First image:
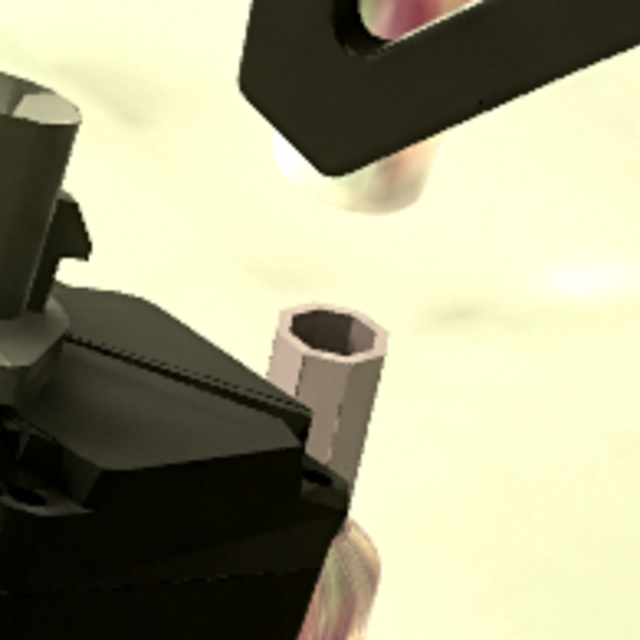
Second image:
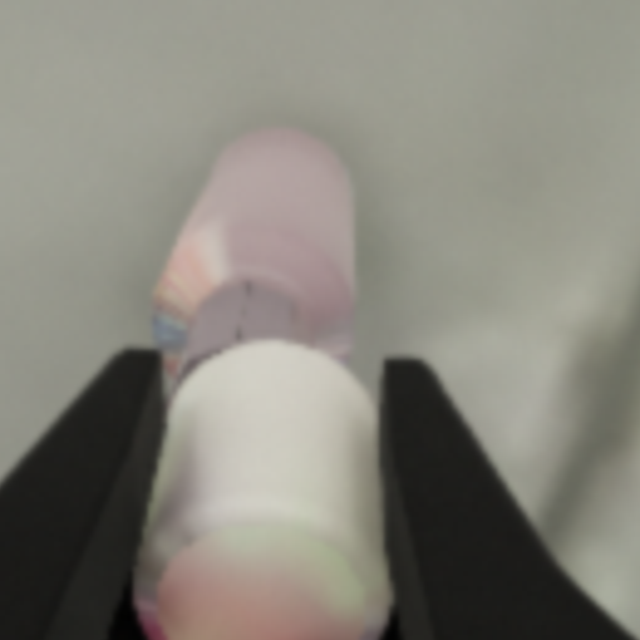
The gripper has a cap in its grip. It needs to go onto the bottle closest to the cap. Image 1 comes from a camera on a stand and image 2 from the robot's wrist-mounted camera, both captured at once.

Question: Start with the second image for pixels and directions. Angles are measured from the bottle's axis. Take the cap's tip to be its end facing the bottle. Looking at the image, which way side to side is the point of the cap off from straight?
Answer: Left
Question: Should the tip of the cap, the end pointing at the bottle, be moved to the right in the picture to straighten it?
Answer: Yes
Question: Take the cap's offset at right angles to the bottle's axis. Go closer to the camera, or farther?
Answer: Farther.
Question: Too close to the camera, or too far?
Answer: Too close.
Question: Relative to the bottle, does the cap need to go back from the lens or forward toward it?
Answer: Back from the lens, 4.6 mm.
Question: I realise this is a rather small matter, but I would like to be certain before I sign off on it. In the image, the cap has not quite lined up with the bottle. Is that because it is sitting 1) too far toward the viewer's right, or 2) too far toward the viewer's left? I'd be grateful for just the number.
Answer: 1
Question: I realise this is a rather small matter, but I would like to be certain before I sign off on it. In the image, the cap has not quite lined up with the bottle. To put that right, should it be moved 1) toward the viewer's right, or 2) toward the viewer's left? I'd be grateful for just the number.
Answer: 2
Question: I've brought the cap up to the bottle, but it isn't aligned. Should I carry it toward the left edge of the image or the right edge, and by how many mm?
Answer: The left edge, 3.4 mm
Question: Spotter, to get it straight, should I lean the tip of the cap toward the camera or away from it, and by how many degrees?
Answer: Away from the camera, 7°
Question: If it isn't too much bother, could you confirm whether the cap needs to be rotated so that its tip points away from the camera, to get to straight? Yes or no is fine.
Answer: Yes
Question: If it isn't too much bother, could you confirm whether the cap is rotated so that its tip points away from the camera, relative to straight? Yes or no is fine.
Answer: No
